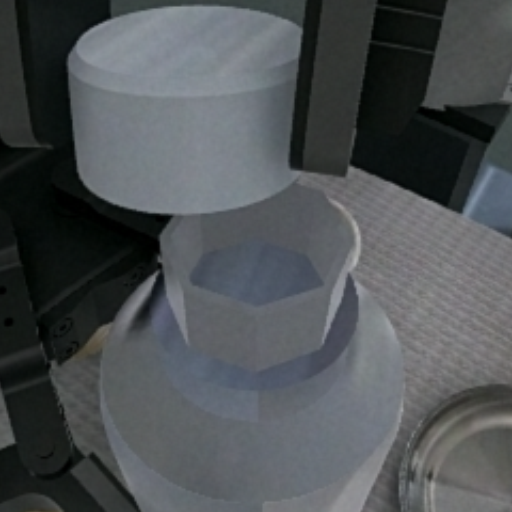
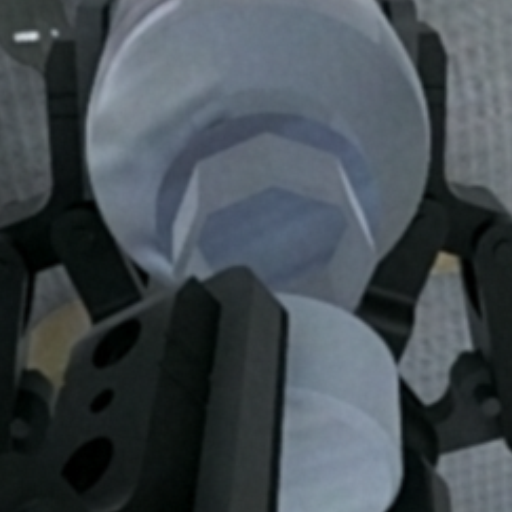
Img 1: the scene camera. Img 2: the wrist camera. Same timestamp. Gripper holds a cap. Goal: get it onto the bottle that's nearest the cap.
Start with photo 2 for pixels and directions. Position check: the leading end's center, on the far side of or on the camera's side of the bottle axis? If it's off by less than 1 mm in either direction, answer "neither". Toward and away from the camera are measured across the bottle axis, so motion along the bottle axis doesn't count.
Far side
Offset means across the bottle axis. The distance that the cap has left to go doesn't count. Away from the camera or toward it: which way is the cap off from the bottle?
away
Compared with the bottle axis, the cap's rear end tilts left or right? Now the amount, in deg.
Left, 8 degrees
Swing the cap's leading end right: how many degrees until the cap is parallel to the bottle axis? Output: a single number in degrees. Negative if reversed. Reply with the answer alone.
-8
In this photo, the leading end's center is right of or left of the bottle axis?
Left
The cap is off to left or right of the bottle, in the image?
Left
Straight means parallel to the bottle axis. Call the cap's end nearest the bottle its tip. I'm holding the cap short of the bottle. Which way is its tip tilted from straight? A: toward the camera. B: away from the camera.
A
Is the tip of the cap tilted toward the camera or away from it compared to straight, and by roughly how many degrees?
Toward the camera, 7°
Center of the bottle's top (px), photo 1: [257, 236]
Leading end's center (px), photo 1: [191, 151]
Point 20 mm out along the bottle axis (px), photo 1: [264, 112]
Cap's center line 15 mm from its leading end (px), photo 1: [192, 48]
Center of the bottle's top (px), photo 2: [275, 268]
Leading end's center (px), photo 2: [275, 384]
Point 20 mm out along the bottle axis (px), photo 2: [289, 364]
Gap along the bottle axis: 6 mm
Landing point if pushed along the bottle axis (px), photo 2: [272, 357]
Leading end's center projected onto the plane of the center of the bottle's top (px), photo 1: [192, 182]
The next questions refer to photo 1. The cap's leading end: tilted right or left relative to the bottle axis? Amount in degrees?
Left, 1 degree
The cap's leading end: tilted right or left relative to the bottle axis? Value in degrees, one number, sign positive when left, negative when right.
1
